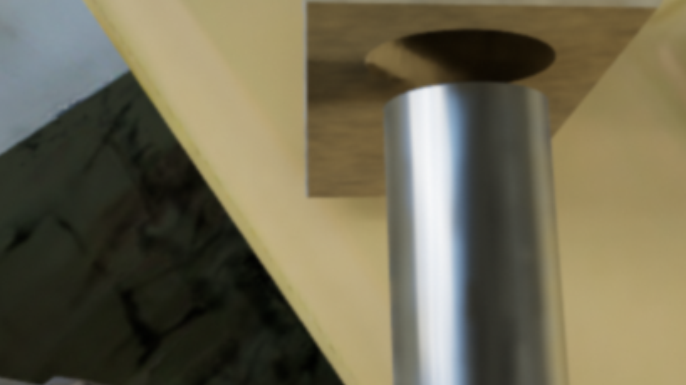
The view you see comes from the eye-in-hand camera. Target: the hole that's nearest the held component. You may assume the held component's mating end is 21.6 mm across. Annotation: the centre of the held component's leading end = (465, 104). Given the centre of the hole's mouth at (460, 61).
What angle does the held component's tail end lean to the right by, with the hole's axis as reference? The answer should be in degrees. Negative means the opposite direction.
1
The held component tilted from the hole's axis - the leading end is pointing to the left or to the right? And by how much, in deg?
left, 1 degree
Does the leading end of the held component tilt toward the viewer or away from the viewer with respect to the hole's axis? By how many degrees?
0 degrees
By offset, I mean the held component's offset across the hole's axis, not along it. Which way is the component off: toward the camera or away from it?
Away from the camera, 3.7 mm.
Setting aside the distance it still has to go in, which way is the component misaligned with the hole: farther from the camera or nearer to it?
Farther
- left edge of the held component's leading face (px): (383, 108)
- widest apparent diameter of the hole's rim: 191 px
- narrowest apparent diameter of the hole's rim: 59 px
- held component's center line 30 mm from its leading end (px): (479, 335)
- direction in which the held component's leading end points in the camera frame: [-0.07, -0.96, 0.27]
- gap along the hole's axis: 4.8 mm
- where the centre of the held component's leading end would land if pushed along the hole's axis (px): (464, 69)
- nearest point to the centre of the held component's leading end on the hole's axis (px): (462, 96)
